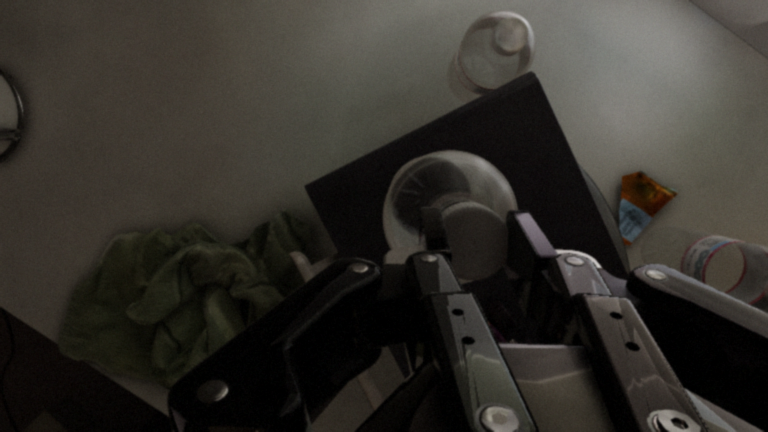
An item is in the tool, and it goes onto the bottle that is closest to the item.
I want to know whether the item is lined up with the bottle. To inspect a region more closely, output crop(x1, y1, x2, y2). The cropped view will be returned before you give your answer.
crop(390, 140, 550, 300)
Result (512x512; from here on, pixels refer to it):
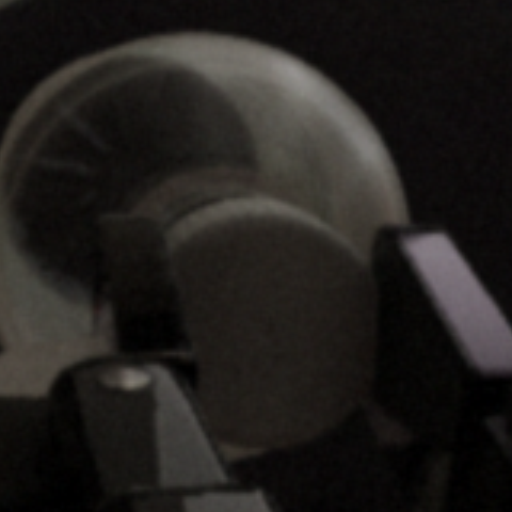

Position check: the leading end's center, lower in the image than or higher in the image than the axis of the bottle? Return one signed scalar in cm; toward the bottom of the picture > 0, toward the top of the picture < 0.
0.2

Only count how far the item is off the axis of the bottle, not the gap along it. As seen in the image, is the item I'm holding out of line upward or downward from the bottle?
downward

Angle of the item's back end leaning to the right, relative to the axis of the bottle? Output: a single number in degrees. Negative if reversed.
1

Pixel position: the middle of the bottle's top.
(221, 281)

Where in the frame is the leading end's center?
(247, 313)

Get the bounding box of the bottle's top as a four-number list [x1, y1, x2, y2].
[108, 168, 334, 391]

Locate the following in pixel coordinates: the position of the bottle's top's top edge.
(223, 167)

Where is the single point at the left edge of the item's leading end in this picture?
(130, 313)

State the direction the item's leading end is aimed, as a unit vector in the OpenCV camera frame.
[0.02, -0.11, 0.99]

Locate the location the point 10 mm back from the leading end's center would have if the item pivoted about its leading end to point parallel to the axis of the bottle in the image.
(260, 328)

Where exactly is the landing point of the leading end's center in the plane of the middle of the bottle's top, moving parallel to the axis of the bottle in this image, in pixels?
(231, 295)
